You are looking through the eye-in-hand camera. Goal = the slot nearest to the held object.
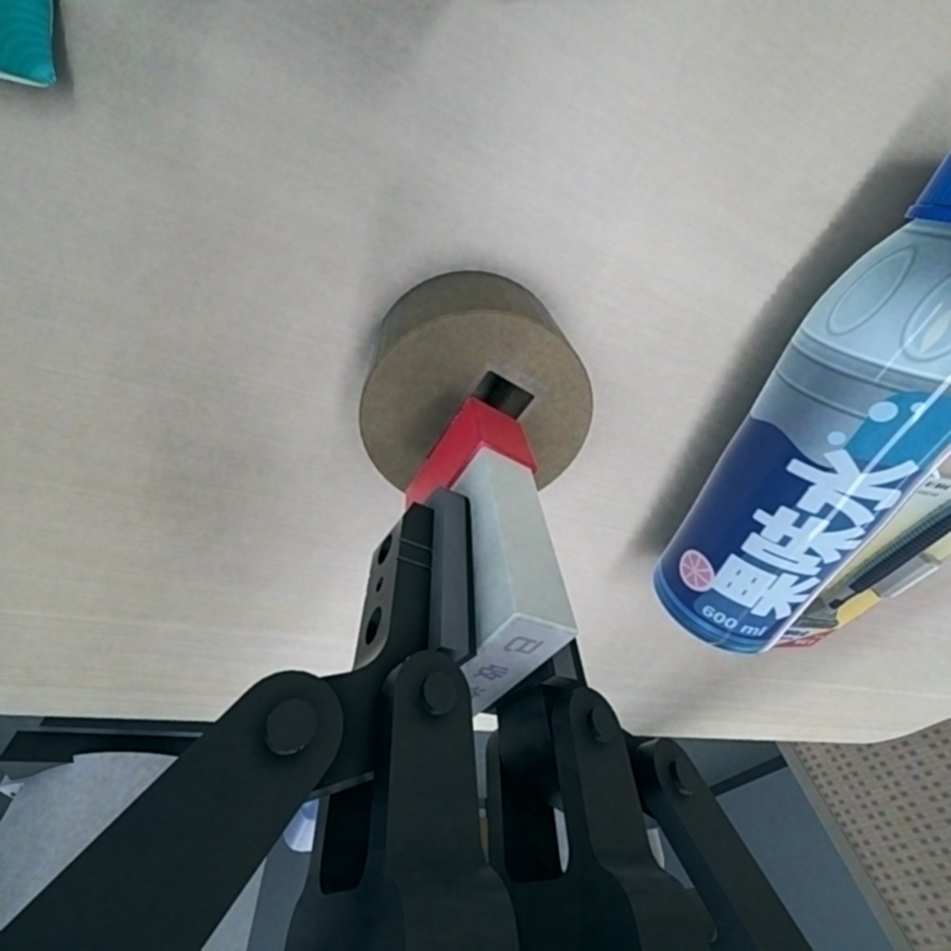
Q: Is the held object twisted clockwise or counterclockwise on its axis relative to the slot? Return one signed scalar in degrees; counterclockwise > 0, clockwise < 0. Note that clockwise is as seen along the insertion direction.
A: 0
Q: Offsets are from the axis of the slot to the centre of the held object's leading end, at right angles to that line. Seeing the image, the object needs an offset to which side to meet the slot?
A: The right
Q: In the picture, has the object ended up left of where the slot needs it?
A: Yes
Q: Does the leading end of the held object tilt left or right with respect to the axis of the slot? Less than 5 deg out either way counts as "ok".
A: ok
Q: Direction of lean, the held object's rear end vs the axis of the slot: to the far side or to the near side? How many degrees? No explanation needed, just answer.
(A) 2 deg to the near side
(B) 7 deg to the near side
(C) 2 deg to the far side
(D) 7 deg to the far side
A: A
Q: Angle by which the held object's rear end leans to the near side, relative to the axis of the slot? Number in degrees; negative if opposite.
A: 2
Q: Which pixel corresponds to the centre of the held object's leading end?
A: x=460, y=459
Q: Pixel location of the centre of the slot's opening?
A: x=478, y=429
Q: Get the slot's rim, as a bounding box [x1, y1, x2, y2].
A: [426, 369, 535, 478]
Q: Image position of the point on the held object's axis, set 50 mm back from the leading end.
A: x=481, y=602
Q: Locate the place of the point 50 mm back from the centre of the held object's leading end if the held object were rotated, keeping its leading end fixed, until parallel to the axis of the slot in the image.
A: x=477, y=608
